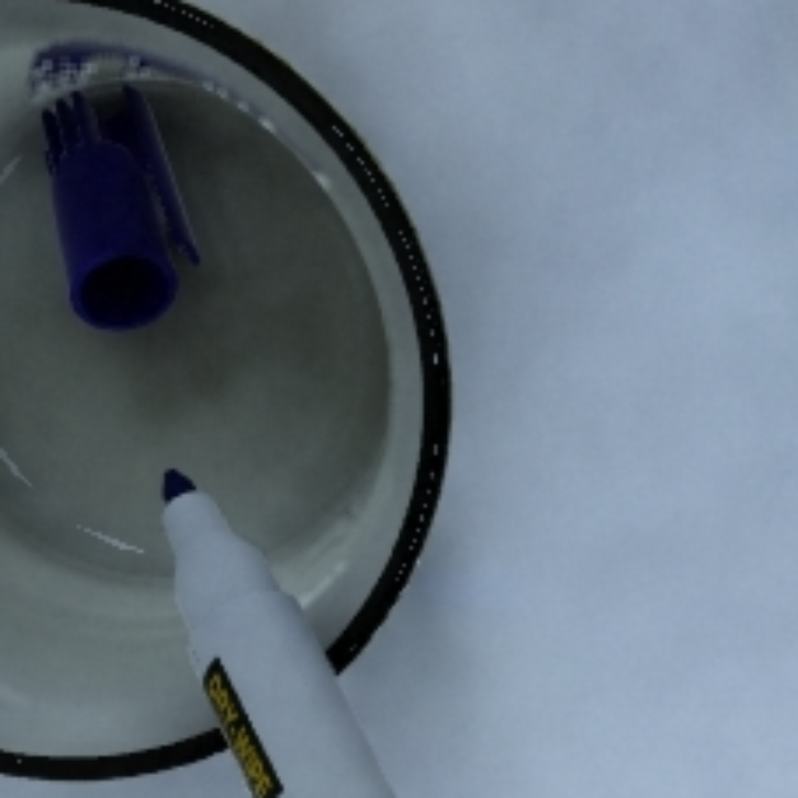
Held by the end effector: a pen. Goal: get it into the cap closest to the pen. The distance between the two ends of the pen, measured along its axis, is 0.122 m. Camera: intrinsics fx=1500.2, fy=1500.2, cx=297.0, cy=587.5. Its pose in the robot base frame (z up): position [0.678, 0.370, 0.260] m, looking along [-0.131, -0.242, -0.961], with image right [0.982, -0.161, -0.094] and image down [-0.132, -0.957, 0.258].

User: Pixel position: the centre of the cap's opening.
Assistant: (124,292)
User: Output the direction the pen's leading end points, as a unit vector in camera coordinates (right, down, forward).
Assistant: [-0.37, -0.73, 0.57]
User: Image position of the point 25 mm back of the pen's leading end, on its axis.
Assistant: (235,610)
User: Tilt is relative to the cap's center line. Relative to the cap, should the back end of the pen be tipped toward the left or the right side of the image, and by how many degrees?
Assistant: Toward the left side, 8.5 degrees
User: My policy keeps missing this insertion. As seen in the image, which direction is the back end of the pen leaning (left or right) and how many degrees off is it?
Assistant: Right, 8.5 degrees
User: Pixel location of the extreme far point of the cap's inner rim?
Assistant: (132,324)
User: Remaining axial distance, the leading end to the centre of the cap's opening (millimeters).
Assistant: 33.3 mm
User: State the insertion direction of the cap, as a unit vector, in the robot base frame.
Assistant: [-0.20, 0.66, -0.73]
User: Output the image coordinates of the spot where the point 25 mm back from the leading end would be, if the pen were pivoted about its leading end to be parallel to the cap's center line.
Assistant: (207,622)
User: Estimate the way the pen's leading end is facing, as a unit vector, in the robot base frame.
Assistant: [-0.35, 0.62, -0.70]
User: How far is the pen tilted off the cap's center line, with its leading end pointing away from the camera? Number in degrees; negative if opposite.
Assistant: 1.6
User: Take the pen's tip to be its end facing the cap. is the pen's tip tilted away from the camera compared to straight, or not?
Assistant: yes
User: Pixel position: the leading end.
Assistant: (169,471)
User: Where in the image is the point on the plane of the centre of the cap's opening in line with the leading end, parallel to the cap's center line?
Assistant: (126,301)
